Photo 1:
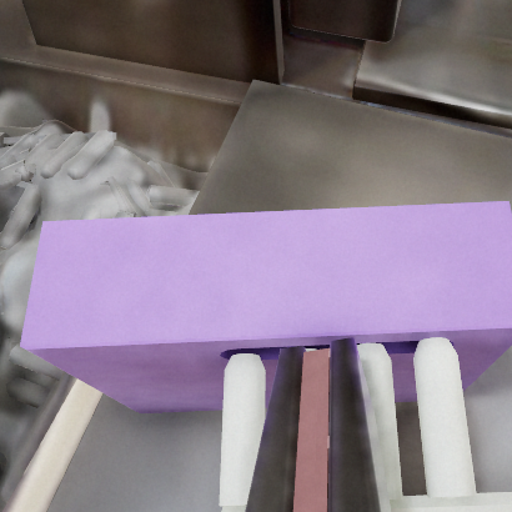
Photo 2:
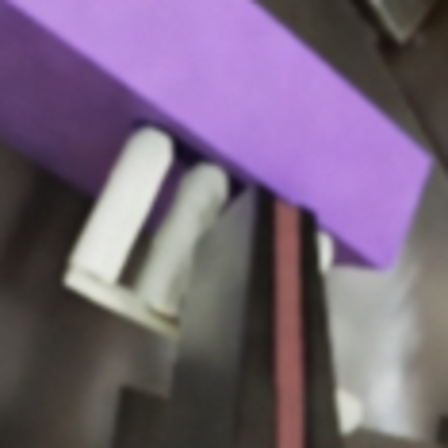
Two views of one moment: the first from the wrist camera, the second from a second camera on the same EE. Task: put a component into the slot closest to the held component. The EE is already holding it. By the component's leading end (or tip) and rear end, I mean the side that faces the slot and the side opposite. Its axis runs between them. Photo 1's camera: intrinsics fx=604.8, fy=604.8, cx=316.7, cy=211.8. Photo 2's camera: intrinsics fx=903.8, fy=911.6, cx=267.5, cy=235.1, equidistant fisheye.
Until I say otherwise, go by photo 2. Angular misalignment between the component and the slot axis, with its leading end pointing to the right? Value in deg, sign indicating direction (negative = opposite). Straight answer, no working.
1

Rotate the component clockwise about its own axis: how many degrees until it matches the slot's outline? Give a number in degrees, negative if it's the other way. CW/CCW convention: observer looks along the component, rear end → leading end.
11

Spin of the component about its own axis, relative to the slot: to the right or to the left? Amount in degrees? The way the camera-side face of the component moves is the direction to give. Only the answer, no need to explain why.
Left, 11 deg

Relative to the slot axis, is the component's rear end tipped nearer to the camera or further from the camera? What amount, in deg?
0 deg

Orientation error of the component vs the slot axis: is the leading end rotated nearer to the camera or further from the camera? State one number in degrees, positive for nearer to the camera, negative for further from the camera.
0

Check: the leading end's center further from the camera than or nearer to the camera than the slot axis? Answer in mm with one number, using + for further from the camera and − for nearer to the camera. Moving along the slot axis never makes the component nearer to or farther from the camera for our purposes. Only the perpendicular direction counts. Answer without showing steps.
-3.1

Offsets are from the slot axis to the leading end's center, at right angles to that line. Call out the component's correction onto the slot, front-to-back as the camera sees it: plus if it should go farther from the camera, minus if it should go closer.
+3.1 mm
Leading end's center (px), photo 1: (337, 349)
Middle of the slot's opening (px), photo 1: (337, 350)
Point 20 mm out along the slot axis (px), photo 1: (342, 452)
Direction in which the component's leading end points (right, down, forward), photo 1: [-0.03, -0.89, 0.45]
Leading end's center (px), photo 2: (239, 187)
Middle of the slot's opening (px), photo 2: (229, 184)
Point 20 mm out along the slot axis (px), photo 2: (189, 277)
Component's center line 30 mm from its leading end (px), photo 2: (175, 331)
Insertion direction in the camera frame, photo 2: [0.38, -0.89, 0.25]
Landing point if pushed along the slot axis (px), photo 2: (240, 184)
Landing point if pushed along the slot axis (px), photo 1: (336, 346)
